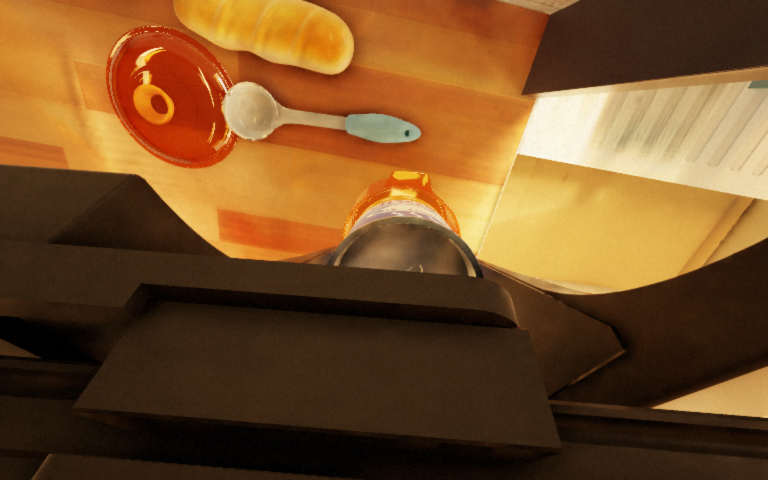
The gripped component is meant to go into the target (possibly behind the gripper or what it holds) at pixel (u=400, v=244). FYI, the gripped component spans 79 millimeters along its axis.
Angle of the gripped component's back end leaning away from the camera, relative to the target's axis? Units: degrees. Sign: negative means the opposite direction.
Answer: -12

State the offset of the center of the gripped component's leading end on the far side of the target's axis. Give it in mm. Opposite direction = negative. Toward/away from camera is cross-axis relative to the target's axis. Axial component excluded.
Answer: -5.5

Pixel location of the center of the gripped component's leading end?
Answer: (400, 243)

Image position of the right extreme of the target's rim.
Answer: (458, 239)

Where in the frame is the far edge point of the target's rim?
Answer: (405, 290)

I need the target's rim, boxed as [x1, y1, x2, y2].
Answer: [344, 190, 458, 290]

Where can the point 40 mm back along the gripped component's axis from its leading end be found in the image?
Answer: (400, 264)

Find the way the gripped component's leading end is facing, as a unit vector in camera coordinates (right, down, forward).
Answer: [0.04, -0.27, 0.96]

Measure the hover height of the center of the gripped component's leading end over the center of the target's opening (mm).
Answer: 8.9 mm

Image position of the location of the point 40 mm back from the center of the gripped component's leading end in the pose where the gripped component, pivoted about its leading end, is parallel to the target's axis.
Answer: (402, 277)

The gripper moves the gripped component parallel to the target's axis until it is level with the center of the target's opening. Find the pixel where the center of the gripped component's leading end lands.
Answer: (399, 237)
